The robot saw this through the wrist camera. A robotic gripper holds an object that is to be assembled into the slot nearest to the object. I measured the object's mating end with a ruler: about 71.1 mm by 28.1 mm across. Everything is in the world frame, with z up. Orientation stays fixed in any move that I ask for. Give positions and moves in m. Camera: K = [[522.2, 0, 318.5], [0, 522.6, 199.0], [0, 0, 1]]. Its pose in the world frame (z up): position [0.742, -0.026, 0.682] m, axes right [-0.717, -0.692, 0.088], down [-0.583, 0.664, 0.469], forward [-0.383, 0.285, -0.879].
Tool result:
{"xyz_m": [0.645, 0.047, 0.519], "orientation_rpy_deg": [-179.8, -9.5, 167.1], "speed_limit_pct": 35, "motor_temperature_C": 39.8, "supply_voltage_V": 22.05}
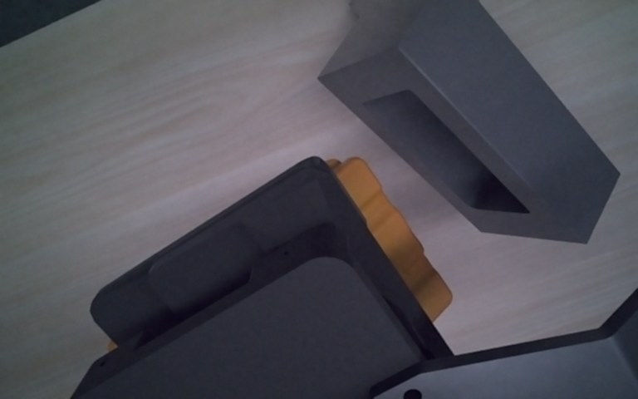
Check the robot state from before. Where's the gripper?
[0.645, 0.047, 0.519]

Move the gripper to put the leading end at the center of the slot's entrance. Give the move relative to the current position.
[-0.004, -0.031, -0.018]

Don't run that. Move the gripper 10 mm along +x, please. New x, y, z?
[0.655, 0.047, 0.519]
